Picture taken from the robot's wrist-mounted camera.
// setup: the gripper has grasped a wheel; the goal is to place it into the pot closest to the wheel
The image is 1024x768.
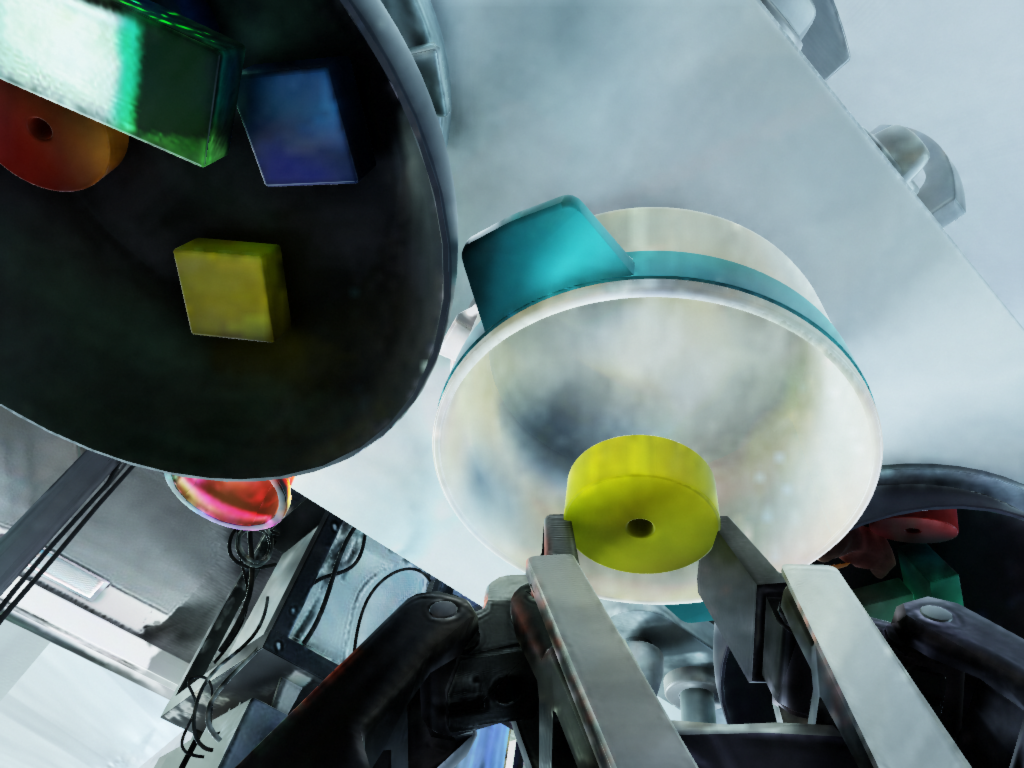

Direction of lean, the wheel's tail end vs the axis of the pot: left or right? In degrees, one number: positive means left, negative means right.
0

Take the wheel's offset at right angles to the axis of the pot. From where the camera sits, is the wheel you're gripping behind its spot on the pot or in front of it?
In front

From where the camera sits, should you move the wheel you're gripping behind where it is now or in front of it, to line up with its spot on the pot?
Behind

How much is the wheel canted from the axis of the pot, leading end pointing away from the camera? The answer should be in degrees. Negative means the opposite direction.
-1
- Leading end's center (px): (640, 486)
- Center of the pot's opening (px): (643, 478)
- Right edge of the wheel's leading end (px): (715, 488)
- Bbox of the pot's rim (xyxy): [440, 299, 872, 601]
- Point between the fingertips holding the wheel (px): (632, 542)
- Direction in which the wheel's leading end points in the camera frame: [0.15, -0.62, 0.77]
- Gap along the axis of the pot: 15.5 mm
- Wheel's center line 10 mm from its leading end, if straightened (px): (640, 517)
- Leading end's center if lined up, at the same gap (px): (644, 521)
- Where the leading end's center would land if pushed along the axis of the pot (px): (639, 444)
